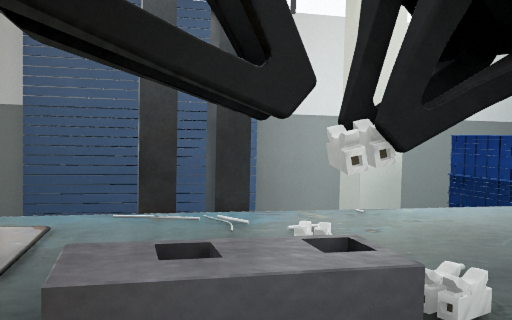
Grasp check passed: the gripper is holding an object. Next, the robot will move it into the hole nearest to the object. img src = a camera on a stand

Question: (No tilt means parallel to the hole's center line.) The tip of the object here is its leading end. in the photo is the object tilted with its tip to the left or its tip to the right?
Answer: right

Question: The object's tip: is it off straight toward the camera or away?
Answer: Away, by 11°.

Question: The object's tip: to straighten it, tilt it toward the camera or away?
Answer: Toward, by 11°.

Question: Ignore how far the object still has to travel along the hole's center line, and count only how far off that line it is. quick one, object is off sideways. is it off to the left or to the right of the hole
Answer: to the right

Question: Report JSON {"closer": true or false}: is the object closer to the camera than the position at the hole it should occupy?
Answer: {"closer": false}

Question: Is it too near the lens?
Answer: No

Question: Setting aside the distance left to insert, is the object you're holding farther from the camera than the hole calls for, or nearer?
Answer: Farther
